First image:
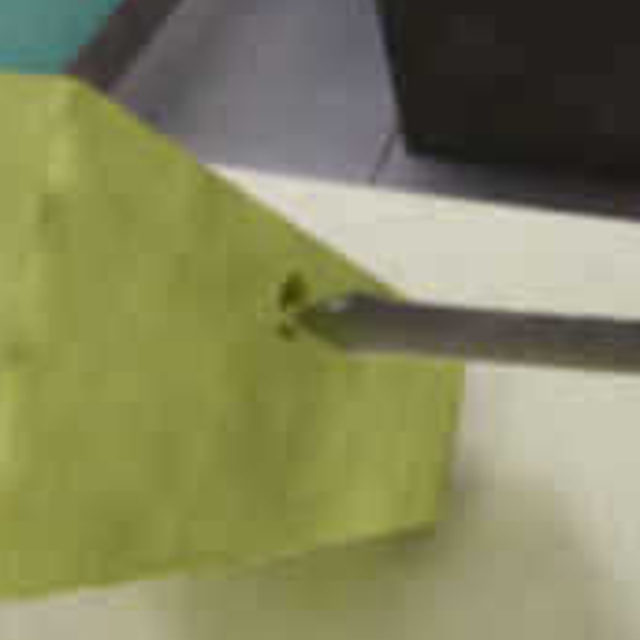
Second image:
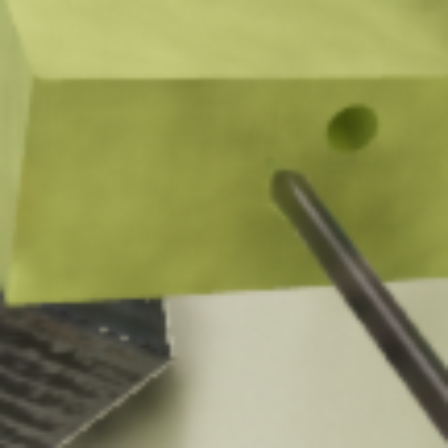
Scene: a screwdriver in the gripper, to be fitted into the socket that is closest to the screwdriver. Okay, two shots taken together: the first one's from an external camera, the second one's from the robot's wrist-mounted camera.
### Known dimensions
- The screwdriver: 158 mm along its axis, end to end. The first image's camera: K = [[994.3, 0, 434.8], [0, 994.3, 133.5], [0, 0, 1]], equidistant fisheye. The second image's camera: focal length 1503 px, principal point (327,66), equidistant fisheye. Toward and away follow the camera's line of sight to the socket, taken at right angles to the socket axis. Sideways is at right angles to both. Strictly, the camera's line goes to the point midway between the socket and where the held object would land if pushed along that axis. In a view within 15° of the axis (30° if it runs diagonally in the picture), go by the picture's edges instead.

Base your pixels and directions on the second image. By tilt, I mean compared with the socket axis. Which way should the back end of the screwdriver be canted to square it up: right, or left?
It should be canted left.
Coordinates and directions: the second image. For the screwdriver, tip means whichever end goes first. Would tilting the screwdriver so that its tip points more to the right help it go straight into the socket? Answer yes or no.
yes
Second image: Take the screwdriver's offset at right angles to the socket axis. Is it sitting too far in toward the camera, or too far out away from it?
Too far in toward the camera
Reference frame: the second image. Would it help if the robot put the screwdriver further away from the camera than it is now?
Yes
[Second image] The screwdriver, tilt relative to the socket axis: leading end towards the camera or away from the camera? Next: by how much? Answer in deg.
0°
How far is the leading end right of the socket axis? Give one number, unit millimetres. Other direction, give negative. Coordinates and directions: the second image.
-9
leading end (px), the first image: (261,313)
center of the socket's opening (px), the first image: (292,306)
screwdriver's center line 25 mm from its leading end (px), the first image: (616,345)
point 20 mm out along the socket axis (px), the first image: (534,340)
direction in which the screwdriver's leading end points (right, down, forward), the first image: [-0.98, -0.05, 0.20]
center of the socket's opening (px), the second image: (352,128)
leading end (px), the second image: (265,156)
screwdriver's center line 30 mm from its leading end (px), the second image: (395,335)
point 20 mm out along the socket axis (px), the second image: (428,244)
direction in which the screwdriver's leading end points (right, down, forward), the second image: [-0.41, -0.47, 0.78]
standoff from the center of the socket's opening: 2 mm
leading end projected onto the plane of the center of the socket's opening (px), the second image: (259,145)
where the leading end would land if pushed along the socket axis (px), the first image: (237,309)
